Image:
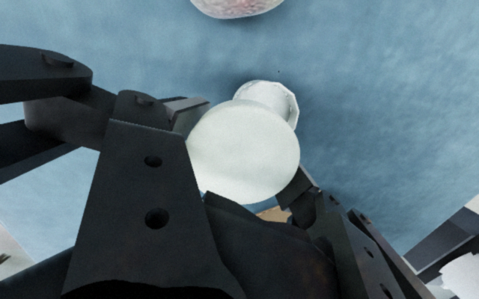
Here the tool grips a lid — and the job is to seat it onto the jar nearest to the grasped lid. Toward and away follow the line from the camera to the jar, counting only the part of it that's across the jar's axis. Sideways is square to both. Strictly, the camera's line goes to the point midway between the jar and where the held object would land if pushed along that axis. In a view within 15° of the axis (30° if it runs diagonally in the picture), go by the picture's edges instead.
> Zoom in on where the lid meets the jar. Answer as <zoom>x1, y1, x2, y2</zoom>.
<zoom>120, 30, 330, 240</zoom>
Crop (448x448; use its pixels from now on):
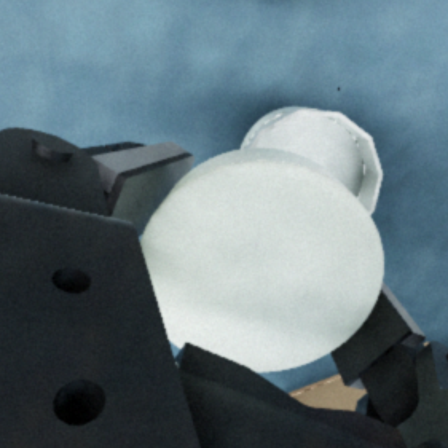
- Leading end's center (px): (258, 253)
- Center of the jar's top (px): (309, 190)
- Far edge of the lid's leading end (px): (291, 326)
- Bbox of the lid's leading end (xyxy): [155, 147, 360, 331]
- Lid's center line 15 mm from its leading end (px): (260, 285)
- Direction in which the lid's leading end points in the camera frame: [-0.02, -0.47, 0.88]
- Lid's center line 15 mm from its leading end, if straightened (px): (261, 284)
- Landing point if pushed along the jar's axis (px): (254, 211)
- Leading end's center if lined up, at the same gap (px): (334, 225)
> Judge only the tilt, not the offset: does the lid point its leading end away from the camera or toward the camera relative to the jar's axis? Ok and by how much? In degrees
Toward, 1°
